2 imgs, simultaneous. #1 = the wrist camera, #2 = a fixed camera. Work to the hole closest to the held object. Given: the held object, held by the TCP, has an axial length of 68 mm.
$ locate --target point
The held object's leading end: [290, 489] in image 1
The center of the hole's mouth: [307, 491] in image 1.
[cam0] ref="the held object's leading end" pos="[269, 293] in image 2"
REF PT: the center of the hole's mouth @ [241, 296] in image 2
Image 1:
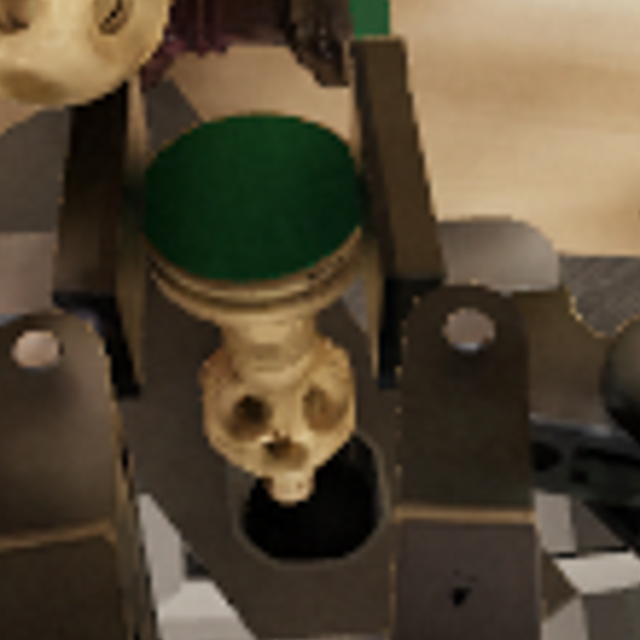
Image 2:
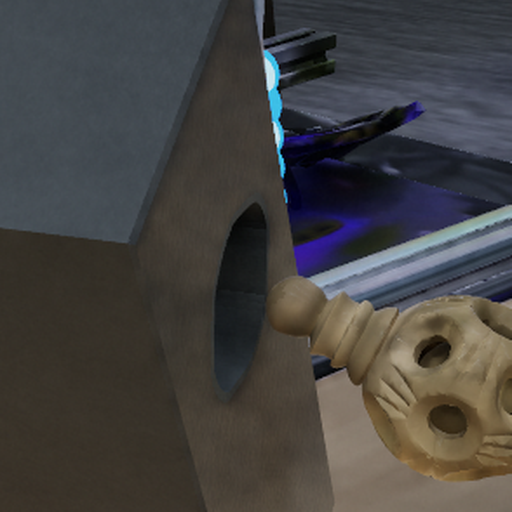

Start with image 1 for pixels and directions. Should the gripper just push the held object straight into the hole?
Not yet. Swing the held object's rear end 3 degrees to the right and 21 degrees toward the bottom of the picture, pivoting on its leading end. Shift the held object 3 mm to the right. Then slide it straight in.
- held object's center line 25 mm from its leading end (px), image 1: [276, 399]
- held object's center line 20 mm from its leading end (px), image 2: [420, 368]
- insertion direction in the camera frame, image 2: [-0.88, -0.13, 0.46]
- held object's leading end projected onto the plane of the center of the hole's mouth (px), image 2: [247, 290]
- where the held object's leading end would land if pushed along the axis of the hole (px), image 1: [291, 492]

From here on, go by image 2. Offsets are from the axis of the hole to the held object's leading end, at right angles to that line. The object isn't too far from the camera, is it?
Yes, it is.

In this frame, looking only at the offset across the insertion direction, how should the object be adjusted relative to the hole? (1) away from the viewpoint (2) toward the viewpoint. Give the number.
2

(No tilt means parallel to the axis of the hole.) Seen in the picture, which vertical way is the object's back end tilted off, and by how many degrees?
Down, 19°

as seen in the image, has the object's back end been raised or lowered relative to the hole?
it's been lowered.
